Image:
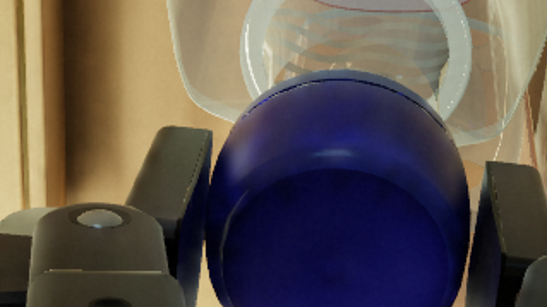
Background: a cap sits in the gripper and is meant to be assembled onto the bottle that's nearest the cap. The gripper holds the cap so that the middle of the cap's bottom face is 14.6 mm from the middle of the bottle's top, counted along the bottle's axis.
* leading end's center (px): (341, 176)
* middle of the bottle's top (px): (351, 117)
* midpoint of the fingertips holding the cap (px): (336, 222)
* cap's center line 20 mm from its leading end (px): (335, 259)
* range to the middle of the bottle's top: 20.3 cm
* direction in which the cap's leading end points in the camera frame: [0.02, -0.46, 0.89]
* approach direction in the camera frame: [0.03, -0.51, 0.86]
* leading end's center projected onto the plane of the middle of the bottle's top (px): (345, 120)
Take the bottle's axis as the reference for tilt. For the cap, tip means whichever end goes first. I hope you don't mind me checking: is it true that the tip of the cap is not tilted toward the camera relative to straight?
Yes
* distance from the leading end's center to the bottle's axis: 0.0010 m
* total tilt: 3°
